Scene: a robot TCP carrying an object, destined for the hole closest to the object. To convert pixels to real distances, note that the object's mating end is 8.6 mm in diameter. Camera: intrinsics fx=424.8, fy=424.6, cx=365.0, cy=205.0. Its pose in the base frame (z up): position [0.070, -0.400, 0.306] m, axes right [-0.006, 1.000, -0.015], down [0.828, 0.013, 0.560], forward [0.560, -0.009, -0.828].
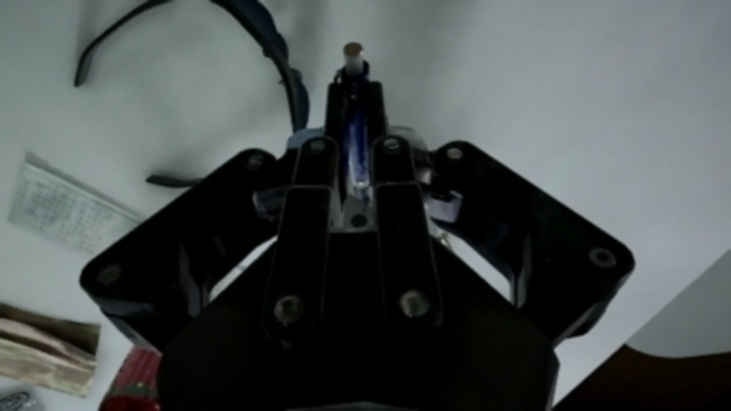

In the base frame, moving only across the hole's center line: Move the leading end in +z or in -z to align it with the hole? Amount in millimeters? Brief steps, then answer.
Move right ≈ -4.5 mm, along [-0.13, 0.98, -0.11]
Move away from the camera ≈ -4.3 mm, along [-0.28, -0.15, -0.95]
z: -4.5 × -0.11 + -4.3 × -0.95 = 4.6 mm
=> +z, 4.6 mm
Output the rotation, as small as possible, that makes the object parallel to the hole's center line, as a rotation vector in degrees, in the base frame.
[3, -16, 3]
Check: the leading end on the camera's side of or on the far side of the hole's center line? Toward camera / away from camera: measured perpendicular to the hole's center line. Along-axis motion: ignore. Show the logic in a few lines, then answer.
Leading end at [364, 211], hole at [359, 221]
Gap along the axis ≈ 3.6 mm
Pushed straight in, it lands at [365, 214]
Its miss has a component of 5.3 px away from the camera
Scale that way ≈ 1.22 px/mm
Offset = 5.3 / 1.22 = 4.3 mm
=> far side
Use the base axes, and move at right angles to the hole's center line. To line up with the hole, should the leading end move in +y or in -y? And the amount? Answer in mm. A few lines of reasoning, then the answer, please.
Move right ≈ -4.5 mm, along [-0.13, 0.98, -0.11]
Move away from the camera ≈ -4.3 mm, along [-0.28, -0.15, -0.95]
y: -4.5 × 0.98 + -4.3 × -0.15 = -3.8 mm
=> -y, 3.8 mm
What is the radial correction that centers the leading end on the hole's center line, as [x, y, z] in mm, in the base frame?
[1.8, -3.7, 4.6]
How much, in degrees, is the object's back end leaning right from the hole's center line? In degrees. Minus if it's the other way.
1
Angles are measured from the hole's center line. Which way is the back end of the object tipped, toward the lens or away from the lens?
Toward the lens
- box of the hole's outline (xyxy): [350, 214, 367, 228]
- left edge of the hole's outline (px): [350, 222]
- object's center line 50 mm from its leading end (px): [361, 177]
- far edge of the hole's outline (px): [358, 214]
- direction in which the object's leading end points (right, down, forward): [0.03, 0.38, 0.92]
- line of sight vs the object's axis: 22°
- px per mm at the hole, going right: 1.5
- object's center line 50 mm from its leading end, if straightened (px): [356, 156]
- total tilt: 16°
